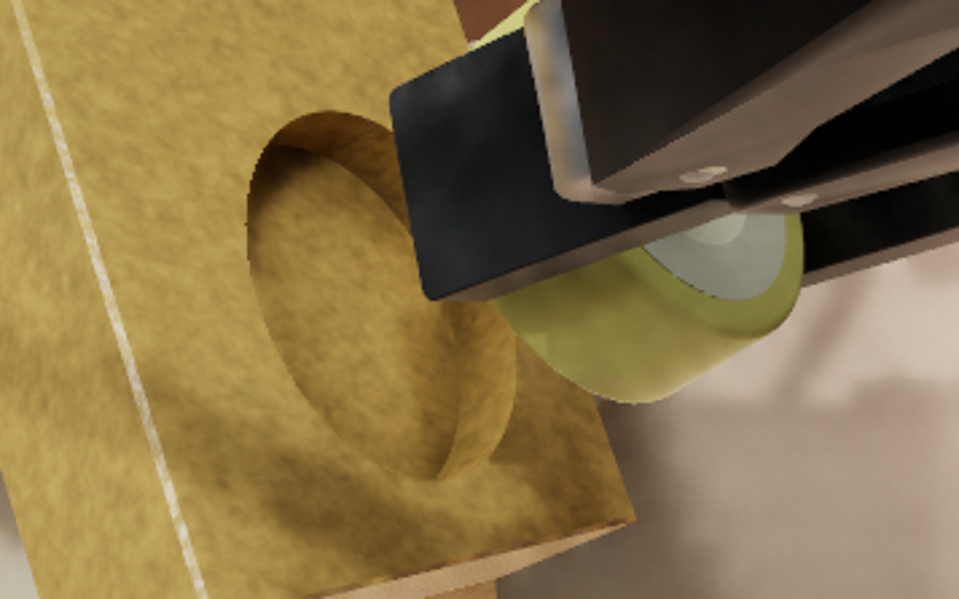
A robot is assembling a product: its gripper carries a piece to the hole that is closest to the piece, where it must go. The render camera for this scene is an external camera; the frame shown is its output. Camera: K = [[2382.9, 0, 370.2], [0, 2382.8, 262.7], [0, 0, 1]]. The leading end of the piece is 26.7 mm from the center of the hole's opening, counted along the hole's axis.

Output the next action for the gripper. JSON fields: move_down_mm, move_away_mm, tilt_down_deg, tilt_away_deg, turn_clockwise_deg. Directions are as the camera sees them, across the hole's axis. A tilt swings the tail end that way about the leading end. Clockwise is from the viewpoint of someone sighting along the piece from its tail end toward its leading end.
{"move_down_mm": -2.8, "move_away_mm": 0.2, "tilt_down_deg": 5, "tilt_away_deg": -1, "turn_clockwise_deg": 0}
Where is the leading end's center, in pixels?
(566, 222)
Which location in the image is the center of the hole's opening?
(386, 292)
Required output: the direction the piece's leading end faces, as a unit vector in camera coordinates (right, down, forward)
[-0.61, 0.45, 0.65]
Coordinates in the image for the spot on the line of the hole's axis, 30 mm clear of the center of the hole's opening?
(576, 185)
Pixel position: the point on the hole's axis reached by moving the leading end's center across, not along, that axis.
(554, 198)
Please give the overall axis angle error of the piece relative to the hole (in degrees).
5 degrees
